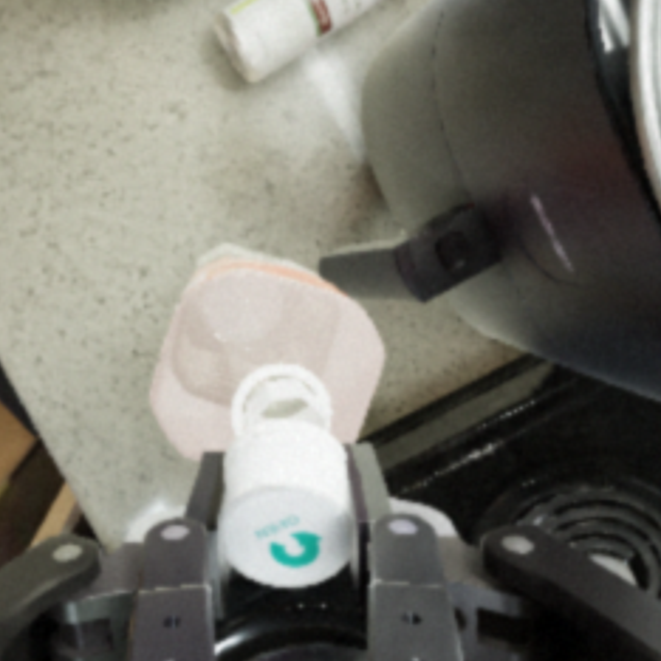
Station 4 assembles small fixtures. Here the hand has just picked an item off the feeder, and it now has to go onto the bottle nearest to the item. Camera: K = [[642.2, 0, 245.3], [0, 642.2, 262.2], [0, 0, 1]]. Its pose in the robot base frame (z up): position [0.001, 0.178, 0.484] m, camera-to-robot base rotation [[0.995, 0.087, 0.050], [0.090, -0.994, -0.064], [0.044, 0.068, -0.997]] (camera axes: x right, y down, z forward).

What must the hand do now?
Tilt the item's tail end 9° right and 16° toward the camera, pivoting on its leading end. Shift the item 3.7 mm right and 1.8 mm away from the camera. Then guide it straight on.

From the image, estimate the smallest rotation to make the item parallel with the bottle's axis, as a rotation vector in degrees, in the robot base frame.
[-18, 3, 0]

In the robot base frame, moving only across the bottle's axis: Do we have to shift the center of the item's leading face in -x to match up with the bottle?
No

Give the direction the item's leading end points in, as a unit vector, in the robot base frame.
[0.04, 0.31, -0.95]

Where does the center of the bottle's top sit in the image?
[289, 433]

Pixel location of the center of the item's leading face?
[286, 470]

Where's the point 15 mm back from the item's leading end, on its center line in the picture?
[287, 515]

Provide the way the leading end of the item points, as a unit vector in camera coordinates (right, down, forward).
[0.03, -0.37, 0.93]

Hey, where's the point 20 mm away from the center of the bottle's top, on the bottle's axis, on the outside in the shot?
[297, 459]

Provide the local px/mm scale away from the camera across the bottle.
3.3

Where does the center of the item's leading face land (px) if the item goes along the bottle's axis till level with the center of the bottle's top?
[275, 431]
